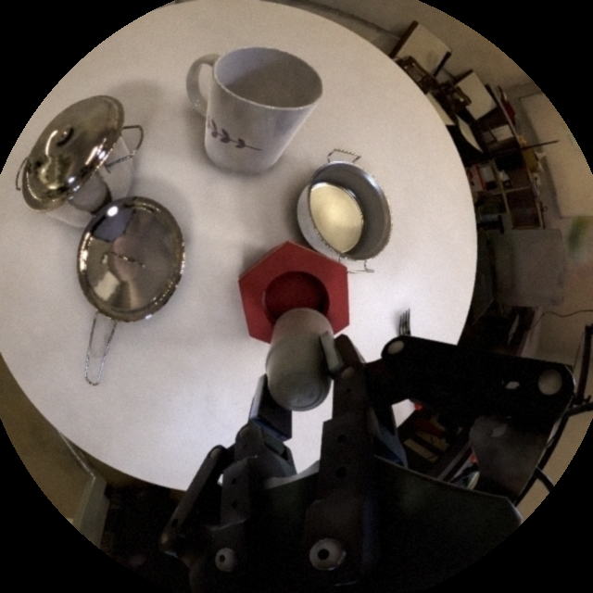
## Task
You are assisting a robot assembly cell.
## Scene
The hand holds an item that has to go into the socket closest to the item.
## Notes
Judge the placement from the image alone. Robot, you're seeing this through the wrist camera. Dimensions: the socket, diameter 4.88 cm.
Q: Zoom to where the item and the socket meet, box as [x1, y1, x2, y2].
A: [210, 230, 430, 450]
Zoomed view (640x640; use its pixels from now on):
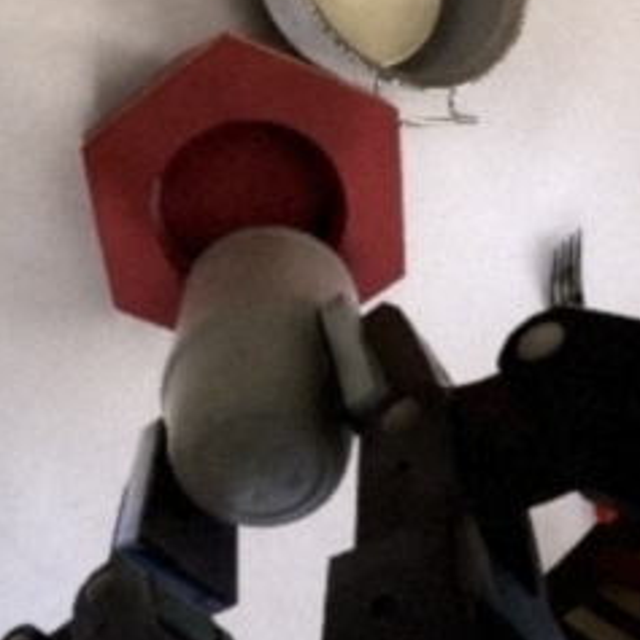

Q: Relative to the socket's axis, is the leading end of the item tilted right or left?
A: right

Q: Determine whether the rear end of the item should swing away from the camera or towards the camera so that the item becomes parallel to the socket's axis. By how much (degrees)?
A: 9° away

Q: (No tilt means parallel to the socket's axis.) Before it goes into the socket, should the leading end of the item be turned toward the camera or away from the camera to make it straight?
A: toward

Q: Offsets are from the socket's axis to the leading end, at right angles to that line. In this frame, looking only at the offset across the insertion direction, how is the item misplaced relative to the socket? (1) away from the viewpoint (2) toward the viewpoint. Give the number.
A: 1

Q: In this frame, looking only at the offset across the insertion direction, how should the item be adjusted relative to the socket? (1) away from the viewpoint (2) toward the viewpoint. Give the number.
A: 2
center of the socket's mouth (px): x=249, y=216
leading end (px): x=269, y=310
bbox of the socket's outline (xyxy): [151, 120, 346, 302]
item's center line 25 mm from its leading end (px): x=266, y=349
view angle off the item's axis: 20°
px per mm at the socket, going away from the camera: 3.8
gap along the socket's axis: 5.5 mm
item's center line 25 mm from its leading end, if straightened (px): x=274, y=365
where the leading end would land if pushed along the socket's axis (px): x=268, y=300
